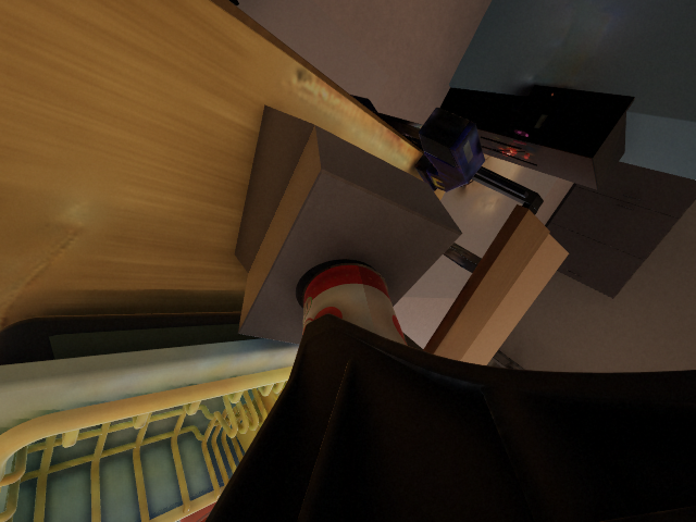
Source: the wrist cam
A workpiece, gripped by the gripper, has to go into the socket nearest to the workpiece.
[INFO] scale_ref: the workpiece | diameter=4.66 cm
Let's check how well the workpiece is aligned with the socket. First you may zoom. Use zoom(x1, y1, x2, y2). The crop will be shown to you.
zoom(280, 220, 440, 380)
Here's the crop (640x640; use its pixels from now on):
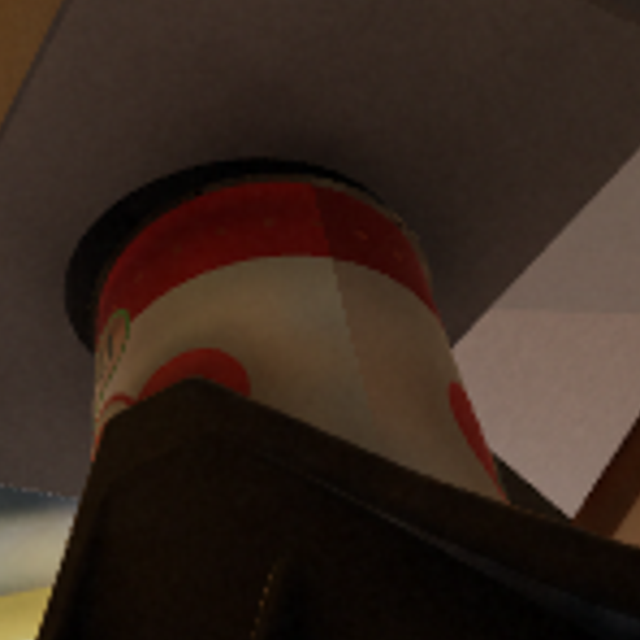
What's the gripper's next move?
Tilt the workpiece's tail end 9.2° farther from the camera, pivoting on its leading end. Shift the workpiece 2.6 mm left and 0.5 mm closer to the camera. Then slide it straight in.
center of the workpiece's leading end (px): [263, 317]
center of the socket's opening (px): [240, 288]
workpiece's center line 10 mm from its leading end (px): [272, 368]
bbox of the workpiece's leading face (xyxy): [89, 172, 433, 441]
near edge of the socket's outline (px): [219, 161]
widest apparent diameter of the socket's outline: 349 px
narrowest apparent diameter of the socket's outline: 233 px
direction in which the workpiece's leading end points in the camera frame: [-0.12, -0.54, 0.83]
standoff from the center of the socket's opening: 5.2 mm
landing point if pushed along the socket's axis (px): [259, 288]
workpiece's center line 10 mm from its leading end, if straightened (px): [273, 377]
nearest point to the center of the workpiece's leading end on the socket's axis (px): [244, 317]
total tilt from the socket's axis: 9.2°
